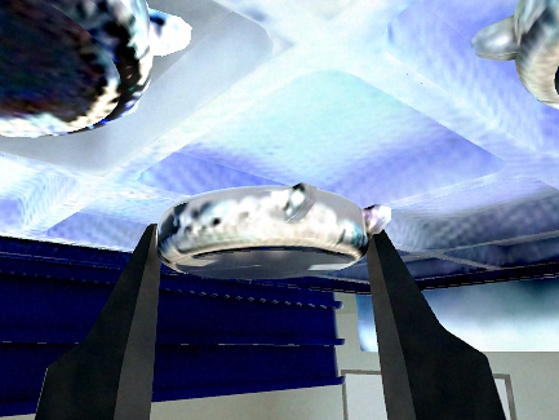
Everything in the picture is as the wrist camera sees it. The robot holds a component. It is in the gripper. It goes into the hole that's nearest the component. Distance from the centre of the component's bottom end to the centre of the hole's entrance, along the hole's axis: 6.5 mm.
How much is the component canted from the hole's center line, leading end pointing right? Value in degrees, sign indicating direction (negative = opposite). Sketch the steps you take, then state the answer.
Leading end at (260, 211)
10 mm back along its center line: (262, 255)
If it were straight, that would be at (261, 255)
The difference has a component of 0.9 px right
At about 4.61 px/mm, that's 0.9 / 4.61 = 0.2 mm
Its back end leans asin(0.2 / 10) = 1° that way, so its leading end points left
Answer: -1
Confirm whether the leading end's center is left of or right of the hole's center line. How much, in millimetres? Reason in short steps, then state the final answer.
Leading end at (260, 211), hole at (314, 175)
Gap along the axis ≈ 6.5 mm
Pushed straight in, it lands at (260, 183)
Its miss has a component of 54.6 px left
Scale that way ≈ 4.52 px/mm
Offset = 54.6 / 4.52 = 12.1 mm
Answer: 12.1 mm left
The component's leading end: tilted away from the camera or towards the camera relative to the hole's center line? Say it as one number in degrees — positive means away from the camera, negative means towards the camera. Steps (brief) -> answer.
If it were straight, the component would be seen about 74° from end-on
It's seen about 73° from end-on
Its back end leans 74 - 73 = 1° towards the camera, so its leading end points away from the camera
Answer: 1
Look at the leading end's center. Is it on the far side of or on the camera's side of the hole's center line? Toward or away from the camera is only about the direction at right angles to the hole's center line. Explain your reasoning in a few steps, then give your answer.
Leading end at (260, 211), hole at (314, 175)
Gap along the axis ≈ 6.5 mm
Pushed straight in, it lands at (260, 183)
Its miss has a component of 6.4 px away from the camera
Scale that way ≈ 1.55 px/mm
Offset = 6.4 / 1.55 = 4.1 mm
Answer: far side
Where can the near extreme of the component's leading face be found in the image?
(253, 178)
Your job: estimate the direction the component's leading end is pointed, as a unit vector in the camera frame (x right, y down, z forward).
[-0.02, -0.95, 0.31]
